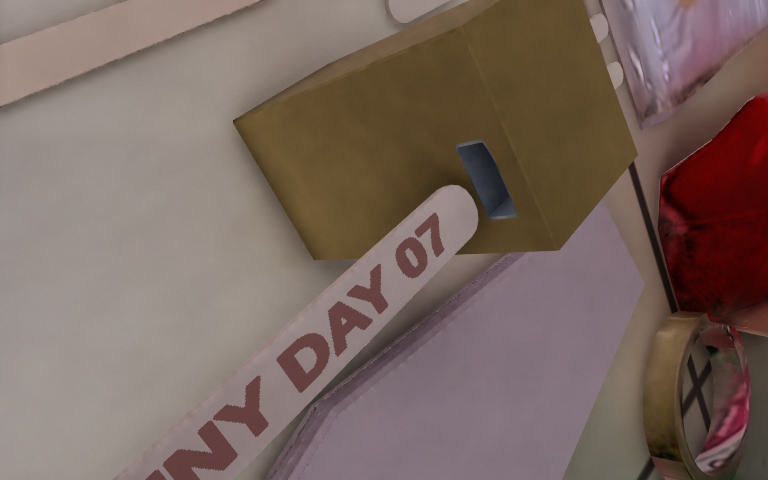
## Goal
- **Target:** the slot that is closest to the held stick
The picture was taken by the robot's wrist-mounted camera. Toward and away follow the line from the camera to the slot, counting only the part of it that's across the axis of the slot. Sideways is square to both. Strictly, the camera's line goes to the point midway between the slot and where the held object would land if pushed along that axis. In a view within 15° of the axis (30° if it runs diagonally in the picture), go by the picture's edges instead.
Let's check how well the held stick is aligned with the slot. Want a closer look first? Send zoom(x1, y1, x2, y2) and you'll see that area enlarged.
zoom(320, 110, 540, 330)
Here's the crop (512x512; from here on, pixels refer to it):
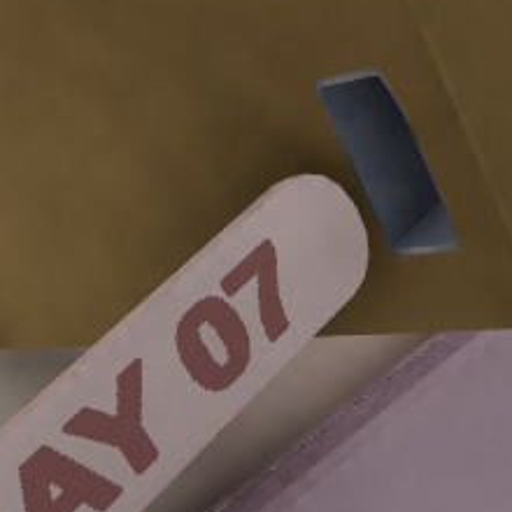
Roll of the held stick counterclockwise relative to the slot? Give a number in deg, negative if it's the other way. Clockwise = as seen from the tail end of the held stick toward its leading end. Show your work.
Across its leading end, its midline runs from (323, 166) to (370, 249)
Matched to the slot, that would run from (327, 165) to (366, 249)
So it's rolled about 6° counterclockwise
Answer: +6
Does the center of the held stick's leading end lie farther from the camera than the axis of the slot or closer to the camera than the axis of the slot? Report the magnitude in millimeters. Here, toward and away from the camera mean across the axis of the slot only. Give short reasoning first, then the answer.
Leading end at (347, 208), slot at (389, 165)
Gap along the axis ≈ 2.6 mm
Pushed straight in, it lands at (365, 190)
Its miss has a component of 34.4 px farther from the camera
Scale that way ≈ 9.45 px/mm
Offset = 34.4 / 9.45 = 3.6 mm
Answer: Farther, 3.6 mm
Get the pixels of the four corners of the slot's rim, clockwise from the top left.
(317, 87), (384, 73), (460, 243), (393, 249)
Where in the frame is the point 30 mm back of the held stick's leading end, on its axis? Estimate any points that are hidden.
(88, 455)
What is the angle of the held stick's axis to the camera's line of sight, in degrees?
48°
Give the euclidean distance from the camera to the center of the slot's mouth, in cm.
10.9 cm
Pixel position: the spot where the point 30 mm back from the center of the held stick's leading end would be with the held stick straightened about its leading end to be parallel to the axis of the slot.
(86, 455)
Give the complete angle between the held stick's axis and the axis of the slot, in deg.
0°
